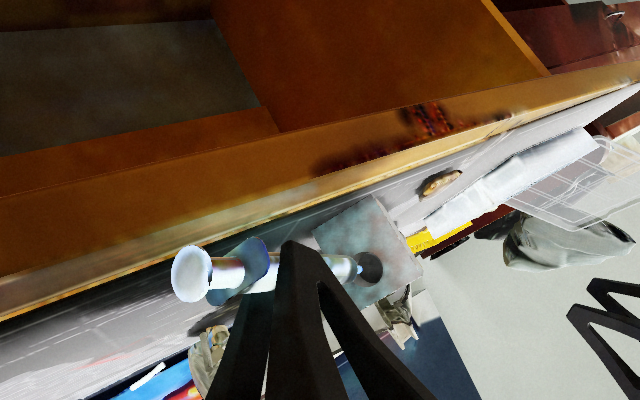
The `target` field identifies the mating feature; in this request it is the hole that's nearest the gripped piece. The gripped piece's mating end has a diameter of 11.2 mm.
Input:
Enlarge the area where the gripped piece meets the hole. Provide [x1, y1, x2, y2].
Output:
[310, 210, 410, 310]
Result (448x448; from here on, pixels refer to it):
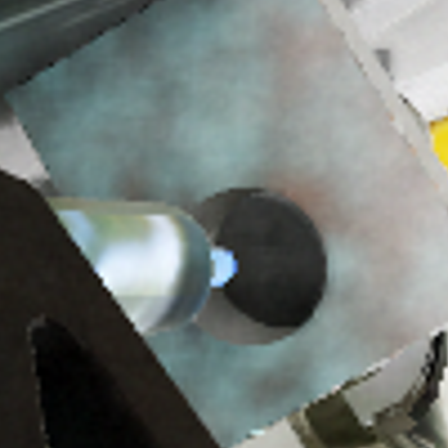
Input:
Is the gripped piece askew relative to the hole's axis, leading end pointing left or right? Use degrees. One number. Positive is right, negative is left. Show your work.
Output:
Leading end at (220, 265)
20 mm back along its center line: (113, 268)
If it were straight, that would be at (177, 274)
The difference has a component of 66.4 px left
At about 11.71 px/mm, that's 66.4 / 11.71 = 5.7 mm
Its back end leans asin(5.7 / 20) = 17° that way, so its leading end points right
So: 17
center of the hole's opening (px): (248, 266)
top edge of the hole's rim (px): (246, 186)
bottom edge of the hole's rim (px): (249, 347)
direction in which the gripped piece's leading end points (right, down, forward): [0.54, 0.14, 0.83]
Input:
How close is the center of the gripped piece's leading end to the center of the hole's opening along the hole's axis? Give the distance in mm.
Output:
Can't tell exactly when looking along the axis: about 0 to 16 mm. A look from the side would help.
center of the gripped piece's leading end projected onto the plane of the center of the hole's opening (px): (230, 263)
